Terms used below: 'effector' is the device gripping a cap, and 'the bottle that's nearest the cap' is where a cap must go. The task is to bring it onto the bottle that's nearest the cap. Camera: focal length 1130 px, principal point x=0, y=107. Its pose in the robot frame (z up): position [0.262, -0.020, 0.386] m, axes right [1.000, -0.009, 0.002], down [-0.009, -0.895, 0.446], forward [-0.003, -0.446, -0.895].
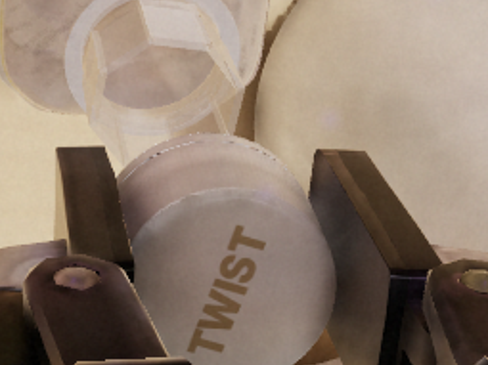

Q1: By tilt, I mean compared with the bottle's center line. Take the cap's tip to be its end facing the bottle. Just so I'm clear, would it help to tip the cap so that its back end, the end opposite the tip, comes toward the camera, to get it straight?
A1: No
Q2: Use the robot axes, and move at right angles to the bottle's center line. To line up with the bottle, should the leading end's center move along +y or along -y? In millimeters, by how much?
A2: +y, 7.9 mm
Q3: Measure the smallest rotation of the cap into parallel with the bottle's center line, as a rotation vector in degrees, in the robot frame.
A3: [10, 1, 0]
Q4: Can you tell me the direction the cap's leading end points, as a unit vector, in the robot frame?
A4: [0.01, -0.18, -0.98]
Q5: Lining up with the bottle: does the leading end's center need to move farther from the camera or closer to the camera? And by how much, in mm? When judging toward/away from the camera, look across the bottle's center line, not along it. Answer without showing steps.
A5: Closer, 8.3 mm
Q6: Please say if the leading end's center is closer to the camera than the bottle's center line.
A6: No
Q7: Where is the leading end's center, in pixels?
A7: x=202, y=232
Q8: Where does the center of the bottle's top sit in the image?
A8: x=166, y=107
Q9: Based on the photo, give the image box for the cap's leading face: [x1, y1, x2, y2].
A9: [96, 132, 308, 327]
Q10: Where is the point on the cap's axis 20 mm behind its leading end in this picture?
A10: x=226, y=289
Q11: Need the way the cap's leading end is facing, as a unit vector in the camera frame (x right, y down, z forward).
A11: [0.01, -0.28, 0.96]
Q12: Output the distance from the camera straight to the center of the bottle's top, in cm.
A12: 19.3 cm
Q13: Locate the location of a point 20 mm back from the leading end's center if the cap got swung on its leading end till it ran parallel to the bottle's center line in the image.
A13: x=226, y=312
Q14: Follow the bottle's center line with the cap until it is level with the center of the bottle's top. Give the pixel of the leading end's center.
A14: x=177, y=148
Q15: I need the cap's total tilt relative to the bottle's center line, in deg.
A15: 10 degrees
